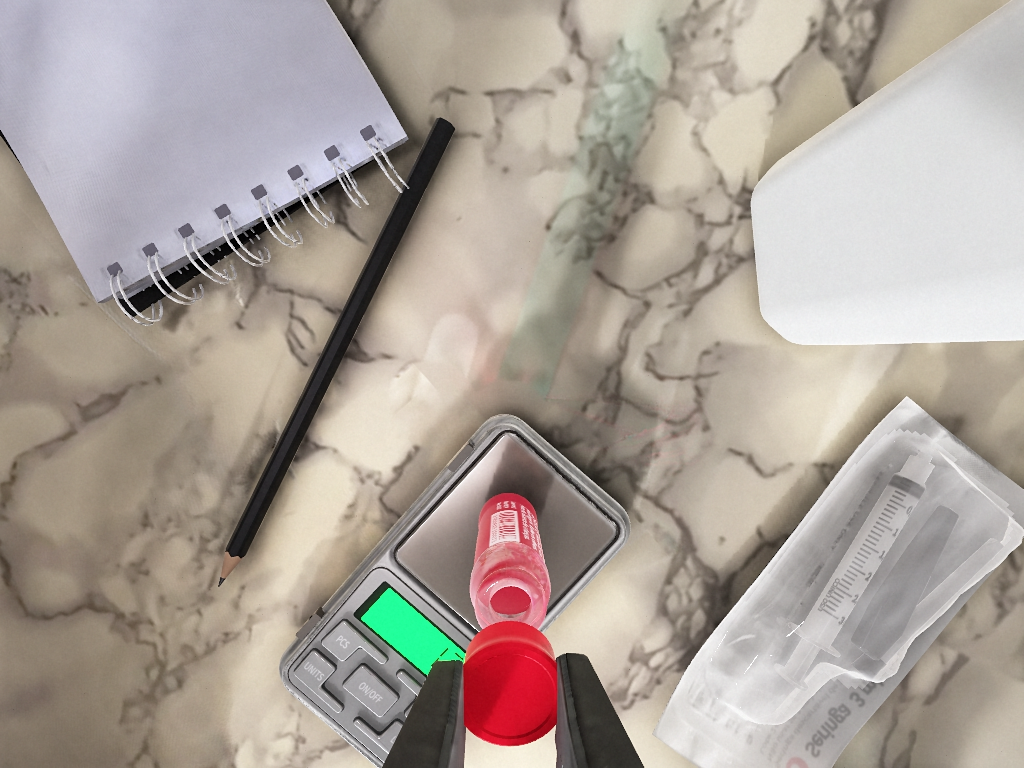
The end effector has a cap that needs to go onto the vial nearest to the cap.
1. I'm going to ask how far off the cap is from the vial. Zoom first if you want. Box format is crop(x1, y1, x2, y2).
crop(400, 550, 610, 760)
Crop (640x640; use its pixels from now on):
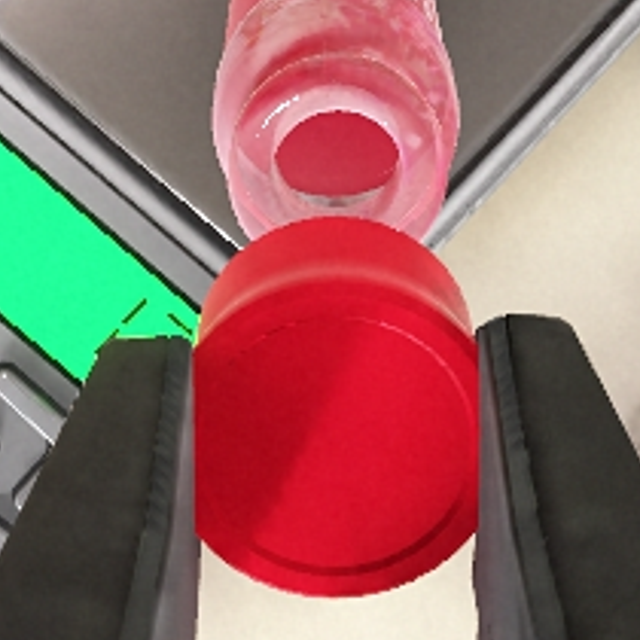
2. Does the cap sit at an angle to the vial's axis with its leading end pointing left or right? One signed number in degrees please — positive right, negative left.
0
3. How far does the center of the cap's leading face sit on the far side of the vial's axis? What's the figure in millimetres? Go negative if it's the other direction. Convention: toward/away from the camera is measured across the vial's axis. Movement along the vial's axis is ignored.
0
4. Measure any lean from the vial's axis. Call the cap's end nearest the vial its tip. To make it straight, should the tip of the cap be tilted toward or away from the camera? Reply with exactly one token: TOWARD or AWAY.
AWAY
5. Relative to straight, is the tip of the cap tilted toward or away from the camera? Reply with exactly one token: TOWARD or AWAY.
TOWARD
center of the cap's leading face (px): [334, 342]
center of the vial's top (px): [338, 178]
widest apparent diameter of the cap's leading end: 276 px
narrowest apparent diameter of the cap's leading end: 255 px
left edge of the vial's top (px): [226, 182]
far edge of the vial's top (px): [341, 286]
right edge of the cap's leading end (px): [473, 337]
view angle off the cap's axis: 34°
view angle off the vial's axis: 26°
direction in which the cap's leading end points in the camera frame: [-0.01, -0.12, 0.99]
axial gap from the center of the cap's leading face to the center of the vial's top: 21 mm
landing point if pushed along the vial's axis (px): [330, 175]
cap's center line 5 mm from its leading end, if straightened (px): [336, 393]
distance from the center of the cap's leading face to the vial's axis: 1 mm
